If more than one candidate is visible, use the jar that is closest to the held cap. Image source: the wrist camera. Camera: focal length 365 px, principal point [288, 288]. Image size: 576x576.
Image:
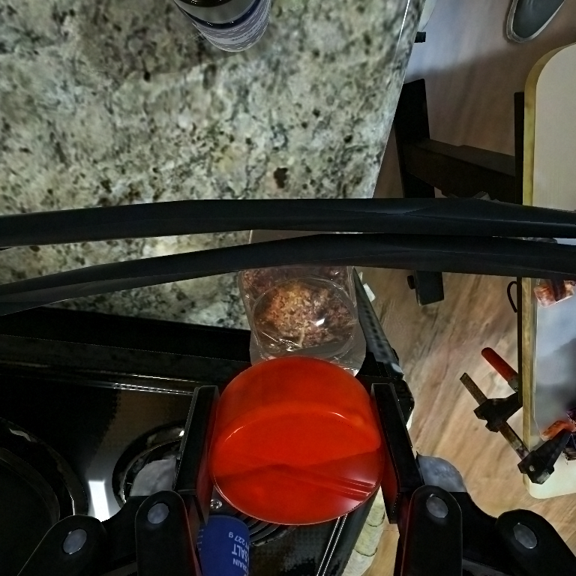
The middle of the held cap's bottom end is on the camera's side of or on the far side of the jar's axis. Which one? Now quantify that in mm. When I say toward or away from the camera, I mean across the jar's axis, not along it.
Far side, 5.1 mm
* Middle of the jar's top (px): [307, 353]
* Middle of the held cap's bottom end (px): [295, 418]
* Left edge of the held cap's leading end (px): [217, 423]
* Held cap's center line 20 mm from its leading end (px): [296, 467]
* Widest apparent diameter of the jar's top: 117 px
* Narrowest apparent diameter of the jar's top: 95 px
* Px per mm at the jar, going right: 2.3
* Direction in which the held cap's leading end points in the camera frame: [-0.01, -0.45, 0.89]
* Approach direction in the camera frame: [-0.02, -0.46, 0.89]
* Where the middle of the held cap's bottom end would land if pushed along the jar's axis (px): [292, 363]
